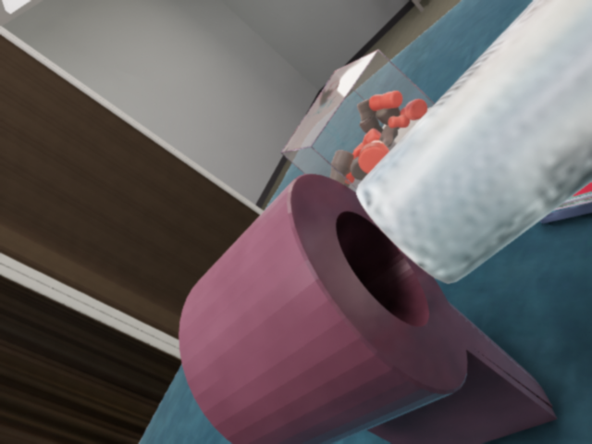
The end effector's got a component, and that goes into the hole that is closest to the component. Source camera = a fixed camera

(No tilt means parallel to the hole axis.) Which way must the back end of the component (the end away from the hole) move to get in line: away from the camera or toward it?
Toward it
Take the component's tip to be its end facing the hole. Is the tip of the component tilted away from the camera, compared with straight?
No
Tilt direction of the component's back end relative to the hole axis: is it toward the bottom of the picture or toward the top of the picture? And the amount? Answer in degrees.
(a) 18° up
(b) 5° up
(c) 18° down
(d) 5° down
b
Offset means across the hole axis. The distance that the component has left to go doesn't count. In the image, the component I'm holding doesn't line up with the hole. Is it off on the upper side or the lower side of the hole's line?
upper
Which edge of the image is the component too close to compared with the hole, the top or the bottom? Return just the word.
top
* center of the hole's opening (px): (383, 262)
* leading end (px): (400, 234)
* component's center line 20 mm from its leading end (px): (460, 179)
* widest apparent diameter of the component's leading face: 134 px
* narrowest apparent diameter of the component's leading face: 20 px
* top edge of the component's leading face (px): (355, 190)
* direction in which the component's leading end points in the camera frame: [-0.64, 0.69, 0.34]
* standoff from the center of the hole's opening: 9.4 mm
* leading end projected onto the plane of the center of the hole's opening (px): (373, 254)
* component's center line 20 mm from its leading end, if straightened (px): (466, 184)
